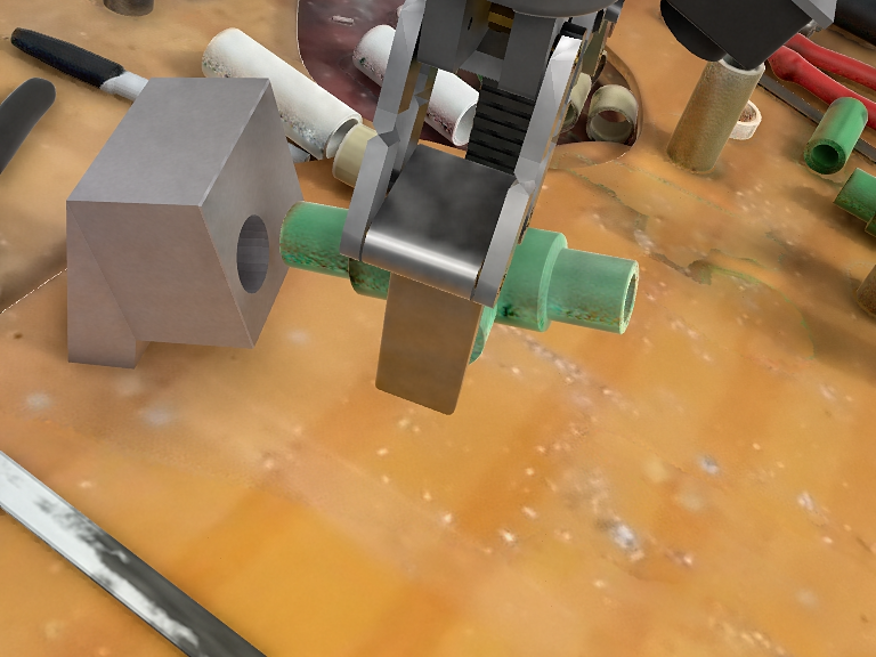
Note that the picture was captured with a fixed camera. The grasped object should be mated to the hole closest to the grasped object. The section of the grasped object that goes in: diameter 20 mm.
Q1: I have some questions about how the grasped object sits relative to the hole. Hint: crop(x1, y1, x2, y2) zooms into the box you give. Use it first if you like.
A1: crop(160, 140, 410, 390)
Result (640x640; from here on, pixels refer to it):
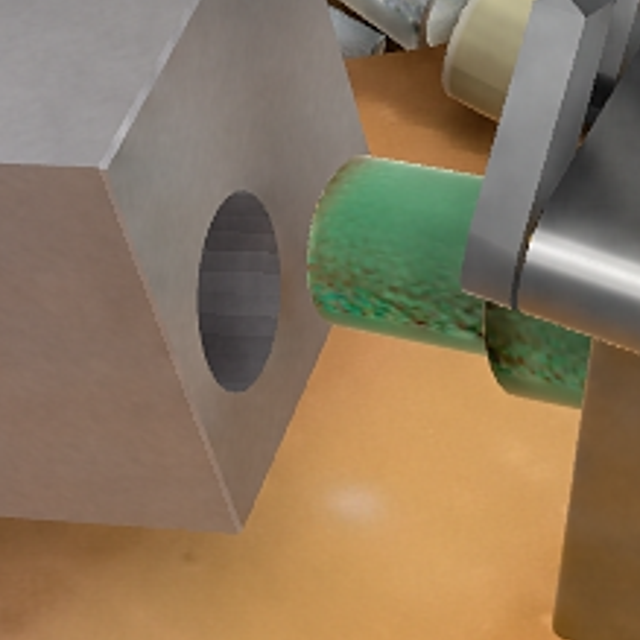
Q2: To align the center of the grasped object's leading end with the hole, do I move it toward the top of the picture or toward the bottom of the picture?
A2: Down
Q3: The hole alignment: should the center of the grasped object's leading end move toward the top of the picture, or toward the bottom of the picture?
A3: Down
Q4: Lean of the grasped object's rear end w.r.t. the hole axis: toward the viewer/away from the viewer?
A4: Toward
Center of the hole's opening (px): (240, 292)
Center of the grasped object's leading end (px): (347, 240)
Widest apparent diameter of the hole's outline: 201 px
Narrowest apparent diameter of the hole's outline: 83 px
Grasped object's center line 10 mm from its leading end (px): (425, 254)
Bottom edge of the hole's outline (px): (236, 393)
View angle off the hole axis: 66°
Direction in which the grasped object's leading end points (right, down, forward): [-0.93, -0.19, 0.32]
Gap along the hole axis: 13.2 mm
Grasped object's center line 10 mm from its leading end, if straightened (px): (429, 244)
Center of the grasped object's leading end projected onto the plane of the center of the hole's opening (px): (241, 235)
